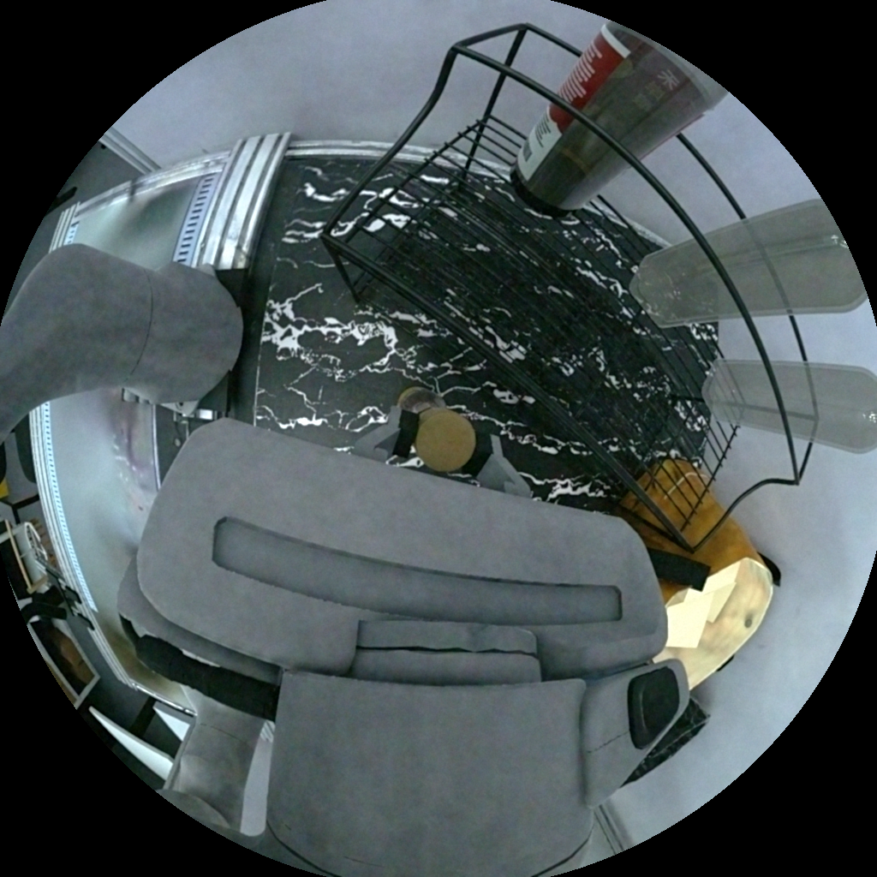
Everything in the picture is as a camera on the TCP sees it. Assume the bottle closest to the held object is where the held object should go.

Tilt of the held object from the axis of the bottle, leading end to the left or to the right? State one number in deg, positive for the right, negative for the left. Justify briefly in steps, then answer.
Leading end at (437,434)
20 mm back along its center line: (444,440)
If it were straight, that would be at (441,441)
The difference has a component of 2.2 px to the right
At about 2.04 px/mm, that's 2.2 / 2.04 = 1.1 mm
Its rear end leans asin(1.1 / 20) = 3° that way, so its leading end points to the left
Final answer: -3

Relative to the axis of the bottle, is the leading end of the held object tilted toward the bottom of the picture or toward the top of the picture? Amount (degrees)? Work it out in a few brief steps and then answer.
Leading end at (437,434)
20 mm back along its center line: (444,440)
If it were straight, that would be at (441,441)
The difference has a component of 1.2 px toward the top of the picture
At about 2.02 px/mm, that's 1.2 / 2.02 = 0.6 mm
Its rear end leans asin(0.6 / 20) = 2° that way, so its leading end points toward the bottom of the picture
Final answer: 2° down

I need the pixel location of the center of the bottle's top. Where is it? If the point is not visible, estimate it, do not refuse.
(429,423)

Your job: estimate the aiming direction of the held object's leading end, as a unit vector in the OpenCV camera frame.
[-0.17, -0.15, 0.97]

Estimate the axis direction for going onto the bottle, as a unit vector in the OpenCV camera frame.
[-0.12, -0.18, 0.98]

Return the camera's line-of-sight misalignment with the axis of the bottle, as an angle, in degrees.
9

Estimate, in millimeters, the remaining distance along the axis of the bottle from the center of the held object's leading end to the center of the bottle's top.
Unclear when looking along the axis: probably 20 to 40 mm. A side view would help.

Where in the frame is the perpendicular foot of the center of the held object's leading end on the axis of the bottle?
(433,430)
